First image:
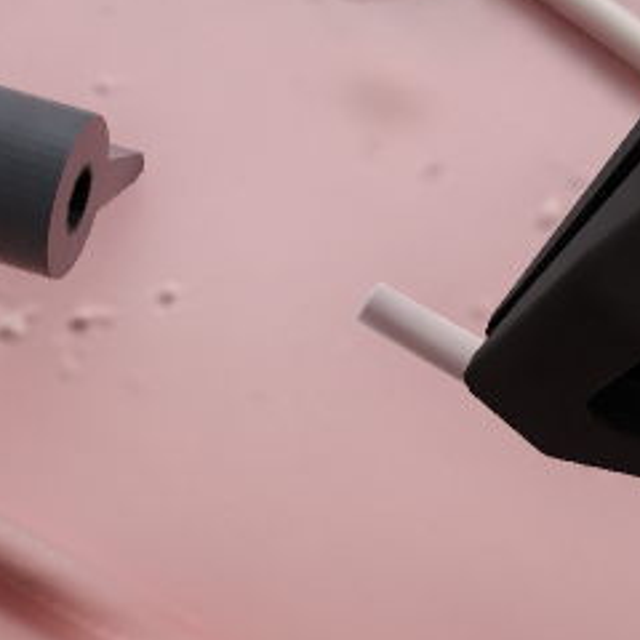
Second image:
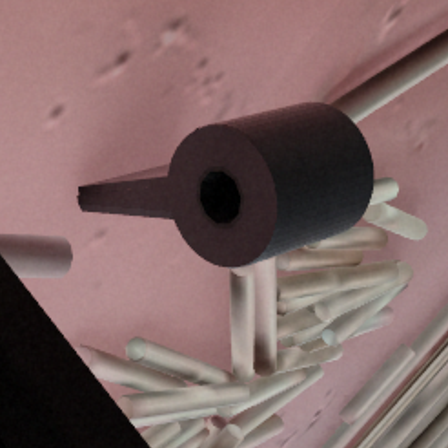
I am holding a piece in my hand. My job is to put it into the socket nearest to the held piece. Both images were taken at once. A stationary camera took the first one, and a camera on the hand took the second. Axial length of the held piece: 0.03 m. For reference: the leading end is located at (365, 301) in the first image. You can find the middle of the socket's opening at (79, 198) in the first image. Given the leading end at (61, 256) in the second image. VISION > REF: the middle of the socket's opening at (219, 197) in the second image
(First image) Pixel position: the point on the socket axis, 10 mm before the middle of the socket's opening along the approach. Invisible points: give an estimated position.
(158, 222)
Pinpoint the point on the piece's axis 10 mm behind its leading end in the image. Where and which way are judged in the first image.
(445, 346)
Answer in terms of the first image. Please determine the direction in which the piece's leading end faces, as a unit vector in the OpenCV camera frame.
[-0.87, -0.49, 0.00]
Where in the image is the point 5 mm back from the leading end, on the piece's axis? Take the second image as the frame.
(26, 256)
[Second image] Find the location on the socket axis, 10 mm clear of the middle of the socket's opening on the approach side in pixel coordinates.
(169, 212)
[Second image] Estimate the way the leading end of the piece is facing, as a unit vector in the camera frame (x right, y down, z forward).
[0.81, 0.02, 0.58]
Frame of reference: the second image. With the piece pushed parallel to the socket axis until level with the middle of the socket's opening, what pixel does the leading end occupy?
(263, 197)
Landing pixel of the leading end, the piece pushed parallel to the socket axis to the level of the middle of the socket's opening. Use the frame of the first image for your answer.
(58, 208)
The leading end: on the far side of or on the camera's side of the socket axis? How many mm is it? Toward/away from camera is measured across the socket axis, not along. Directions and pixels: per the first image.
camera's side, 7 mm
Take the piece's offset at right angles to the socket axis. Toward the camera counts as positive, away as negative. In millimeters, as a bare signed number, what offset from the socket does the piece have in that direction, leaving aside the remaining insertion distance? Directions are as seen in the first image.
7
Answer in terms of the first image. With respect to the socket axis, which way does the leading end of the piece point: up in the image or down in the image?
up
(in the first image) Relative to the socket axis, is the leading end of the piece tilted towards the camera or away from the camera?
towards
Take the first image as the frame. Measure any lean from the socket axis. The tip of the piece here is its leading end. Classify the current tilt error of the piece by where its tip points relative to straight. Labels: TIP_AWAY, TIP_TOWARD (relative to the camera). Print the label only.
TIP_TOWARD
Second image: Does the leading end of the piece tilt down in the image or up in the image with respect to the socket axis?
down
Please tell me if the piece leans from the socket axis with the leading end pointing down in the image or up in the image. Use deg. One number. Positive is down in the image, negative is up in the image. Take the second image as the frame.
14
